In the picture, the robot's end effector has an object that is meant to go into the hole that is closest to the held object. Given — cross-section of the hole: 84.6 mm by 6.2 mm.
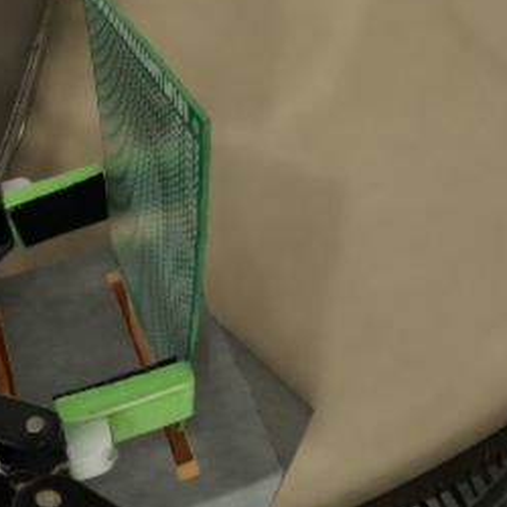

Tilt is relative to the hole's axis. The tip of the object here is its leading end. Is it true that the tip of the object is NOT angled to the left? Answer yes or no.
no
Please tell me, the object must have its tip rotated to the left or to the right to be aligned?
To the right.
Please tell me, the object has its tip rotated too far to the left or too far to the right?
Too far to the left.
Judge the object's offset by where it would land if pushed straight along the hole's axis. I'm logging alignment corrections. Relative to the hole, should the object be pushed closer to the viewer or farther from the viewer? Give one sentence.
It should be pushed closer to the viewer.
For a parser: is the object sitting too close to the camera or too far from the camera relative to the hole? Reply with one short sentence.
It is too far from the camera.
